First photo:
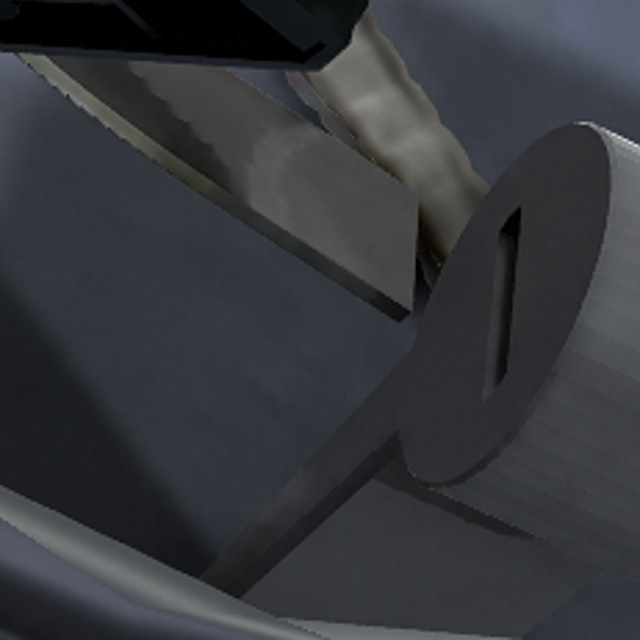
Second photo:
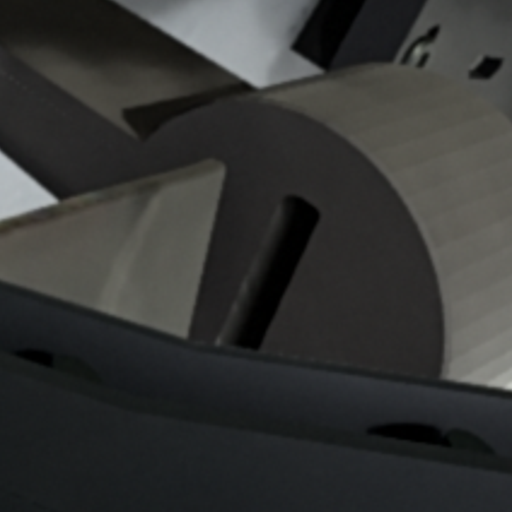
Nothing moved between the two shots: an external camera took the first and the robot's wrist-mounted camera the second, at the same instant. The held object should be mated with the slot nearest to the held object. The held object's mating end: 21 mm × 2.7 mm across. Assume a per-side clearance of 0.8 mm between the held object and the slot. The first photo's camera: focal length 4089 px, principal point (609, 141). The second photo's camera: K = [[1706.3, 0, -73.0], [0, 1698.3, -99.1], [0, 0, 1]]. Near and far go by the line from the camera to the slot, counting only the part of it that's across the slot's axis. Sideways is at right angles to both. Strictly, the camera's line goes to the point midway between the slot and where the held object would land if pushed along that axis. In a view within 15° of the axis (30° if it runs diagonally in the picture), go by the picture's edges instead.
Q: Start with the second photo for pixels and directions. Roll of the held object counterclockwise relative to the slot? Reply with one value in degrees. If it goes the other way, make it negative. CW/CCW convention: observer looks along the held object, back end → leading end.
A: 13
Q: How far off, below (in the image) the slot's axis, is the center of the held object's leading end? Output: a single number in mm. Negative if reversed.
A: -4.9
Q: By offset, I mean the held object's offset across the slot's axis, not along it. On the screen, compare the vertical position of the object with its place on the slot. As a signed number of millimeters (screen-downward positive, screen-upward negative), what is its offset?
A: -4.9 mm
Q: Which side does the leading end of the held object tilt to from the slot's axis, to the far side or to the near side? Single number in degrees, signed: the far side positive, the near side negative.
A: 4
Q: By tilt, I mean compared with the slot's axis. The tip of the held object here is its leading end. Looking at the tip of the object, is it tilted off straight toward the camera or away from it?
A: Away
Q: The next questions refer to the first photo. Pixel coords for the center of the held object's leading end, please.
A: (414, 260)
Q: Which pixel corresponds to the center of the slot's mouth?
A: (502, 301)
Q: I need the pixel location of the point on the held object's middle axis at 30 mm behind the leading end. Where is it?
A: (153, 112)
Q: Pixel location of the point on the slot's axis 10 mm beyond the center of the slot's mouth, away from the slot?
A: (413, 259)
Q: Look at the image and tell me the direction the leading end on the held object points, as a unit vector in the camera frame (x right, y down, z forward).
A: [0.80, 0.47, 0.38]
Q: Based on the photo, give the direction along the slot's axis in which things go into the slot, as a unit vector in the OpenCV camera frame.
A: [0.83, 0.41, 0.37]
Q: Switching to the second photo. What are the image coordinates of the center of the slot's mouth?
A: (259, 296)
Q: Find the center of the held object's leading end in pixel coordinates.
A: (196, 264)
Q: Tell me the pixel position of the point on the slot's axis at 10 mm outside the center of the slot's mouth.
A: (200, 321)
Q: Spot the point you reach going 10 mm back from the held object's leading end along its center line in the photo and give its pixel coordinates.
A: (138, 287)
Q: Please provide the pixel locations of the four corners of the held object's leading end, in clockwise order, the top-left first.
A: (207, 156), (227, 164), (184, 370), (165, 360)
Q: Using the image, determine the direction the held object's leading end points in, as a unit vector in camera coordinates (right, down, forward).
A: [0.63, -0.04, 0.78]
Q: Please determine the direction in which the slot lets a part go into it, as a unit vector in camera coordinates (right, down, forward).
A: [0.68, -0.05, 0.73]
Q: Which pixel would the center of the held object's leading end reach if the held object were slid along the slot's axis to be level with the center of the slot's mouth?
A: (244, 246)
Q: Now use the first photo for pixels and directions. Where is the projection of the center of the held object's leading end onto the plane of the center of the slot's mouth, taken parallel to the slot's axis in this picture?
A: (485, 293)
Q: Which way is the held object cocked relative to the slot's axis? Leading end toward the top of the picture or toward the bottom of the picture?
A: down
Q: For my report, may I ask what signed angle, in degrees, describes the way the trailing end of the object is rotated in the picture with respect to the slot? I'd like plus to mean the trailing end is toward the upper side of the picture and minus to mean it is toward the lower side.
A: +4°
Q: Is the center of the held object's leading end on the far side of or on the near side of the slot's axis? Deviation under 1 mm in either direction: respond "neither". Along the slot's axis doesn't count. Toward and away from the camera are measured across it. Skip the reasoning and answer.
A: far side
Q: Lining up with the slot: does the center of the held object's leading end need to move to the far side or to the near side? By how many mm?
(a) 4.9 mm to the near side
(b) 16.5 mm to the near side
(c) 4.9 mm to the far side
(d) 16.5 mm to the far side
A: a
